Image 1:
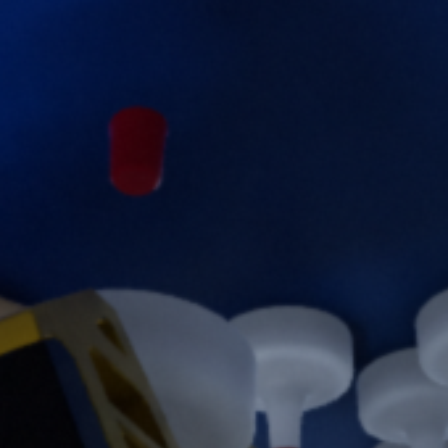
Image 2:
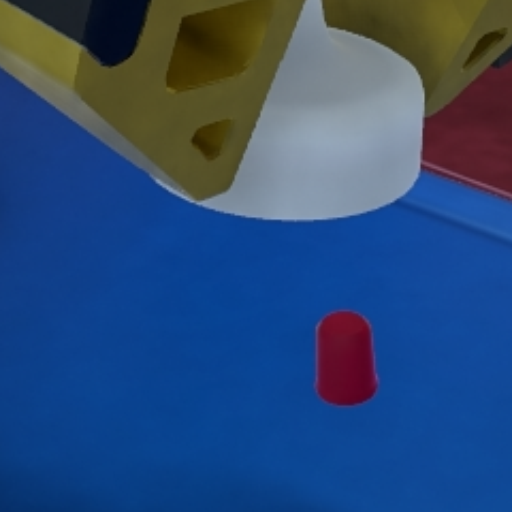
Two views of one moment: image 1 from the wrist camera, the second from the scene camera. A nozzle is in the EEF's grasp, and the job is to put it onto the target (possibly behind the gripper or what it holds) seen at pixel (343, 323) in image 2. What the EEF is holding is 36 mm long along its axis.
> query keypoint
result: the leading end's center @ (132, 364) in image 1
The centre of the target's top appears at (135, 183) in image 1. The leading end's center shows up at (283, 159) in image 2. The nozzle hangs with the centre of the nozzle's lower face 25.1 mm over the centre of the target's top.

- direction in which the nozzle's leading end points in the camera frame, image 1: [0.11, -0.61, 0.78]
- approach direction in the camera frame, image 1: [0.06, -0.68, 0.73]
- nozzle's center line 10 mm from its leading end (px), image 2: (283, 77)
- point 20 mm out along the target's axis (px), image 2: (335, 187)
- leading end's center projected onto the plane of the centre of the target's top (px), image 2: (297, 334)
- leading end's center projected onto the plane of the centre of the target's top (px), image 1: (141, 210)
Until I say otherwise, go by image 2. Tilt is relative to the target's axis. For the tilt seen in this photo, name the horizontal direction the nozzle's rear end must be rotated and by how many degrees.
Left, 5°
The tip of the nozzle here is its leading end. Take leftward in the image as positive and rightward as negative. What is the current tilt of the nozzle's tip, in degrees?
5°
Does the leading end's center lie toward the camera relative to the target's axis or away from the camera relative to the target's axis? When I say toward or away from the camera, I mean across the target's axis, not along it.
toward
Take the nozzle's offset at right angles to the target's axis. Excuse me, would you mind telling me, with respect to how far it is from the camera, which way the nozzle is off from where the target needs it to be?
Too near the camera
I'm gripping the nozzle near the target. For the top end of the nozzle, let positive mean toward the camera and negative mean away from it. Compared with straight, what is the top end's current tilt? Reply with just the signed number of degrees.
-4
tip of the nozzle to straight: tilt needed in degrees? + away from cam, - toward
+4°
